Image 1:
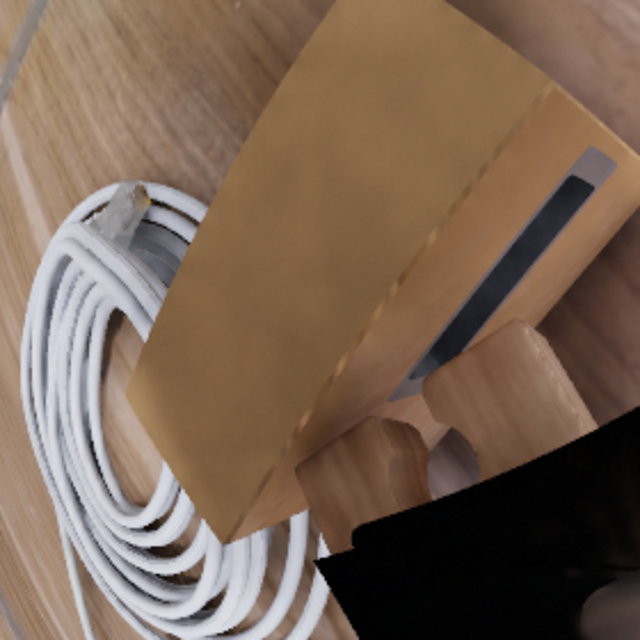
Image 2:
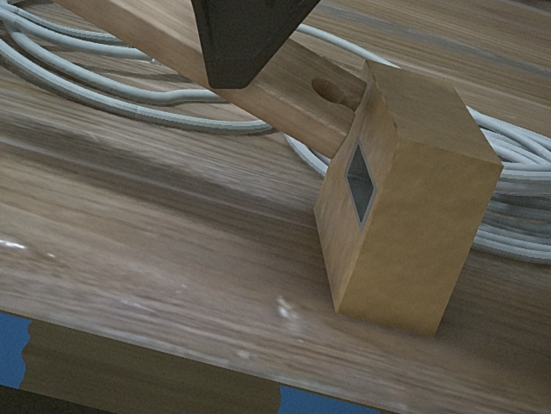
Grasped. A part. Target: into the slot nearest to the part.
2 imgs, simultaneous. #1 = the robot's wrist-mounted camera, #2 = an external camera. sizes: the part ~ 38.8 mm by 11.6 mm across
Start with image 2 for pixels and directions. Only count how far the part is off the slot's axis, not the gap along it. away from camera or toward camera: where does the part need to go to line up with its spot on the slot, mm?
toward camera, 11 mm
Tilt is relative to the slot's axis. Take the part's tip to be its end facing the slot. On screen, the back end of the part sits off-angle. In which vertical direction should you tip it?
Down
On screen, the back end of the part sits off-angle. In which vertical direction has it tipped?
Up
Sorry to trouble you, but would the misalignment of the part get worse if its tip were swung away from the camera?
No
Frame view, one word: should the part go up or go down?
down
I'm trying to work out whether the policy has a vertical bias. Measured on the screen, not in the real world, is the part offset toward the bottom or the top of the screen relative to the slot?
Top
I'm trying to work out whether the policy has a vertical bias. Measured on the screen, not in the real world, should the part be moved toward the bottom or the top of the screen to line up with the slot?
Bottom
